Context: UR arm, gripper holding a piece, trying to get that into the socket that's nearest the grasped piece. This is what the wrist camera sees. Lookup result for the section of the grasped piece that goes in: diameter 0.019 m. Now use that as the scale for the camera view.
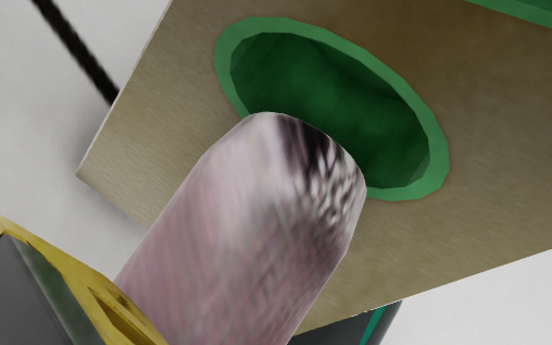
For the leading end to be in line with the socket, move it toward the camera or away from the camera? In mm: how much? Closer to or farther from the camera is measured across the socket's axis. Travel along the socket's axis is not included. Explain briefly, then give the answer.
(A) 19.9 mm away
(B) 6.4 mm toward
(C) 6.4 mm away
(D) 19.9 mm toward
Leading end at (310, 148), socket at (325, 114)
Gap along the axis ≈ 1.0 mm
Pushed straight in, it lands at (315, 141)
Its miss has a component of 28.2 px away from the camera
Scale that way ≈ 4.42 px/mm
Offset = 28.2 / 4.42 = 6.4 mm
=> B

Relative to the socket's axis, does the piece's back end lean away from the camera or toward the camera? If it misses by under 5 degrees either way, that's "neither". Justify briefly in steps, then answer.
If it were straight, the piece would be seen about 63° from end-on
It's seen about 65° from end-on
Its back end leans 65 - 63 = 2° away from the camera, so its leading end points toward the camera
=> neither

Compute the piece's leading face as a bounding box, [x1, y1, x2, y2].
[252, 101, 372, 193]

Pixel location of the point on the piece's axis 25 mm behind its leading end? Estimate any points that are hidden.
(189, 327)

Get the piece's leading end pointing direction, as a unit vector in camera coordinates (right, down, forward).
[0.56, -0.79, 0.25]

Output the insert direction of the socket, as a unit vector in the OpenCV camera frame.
[0.56, -0.78, 0.27]
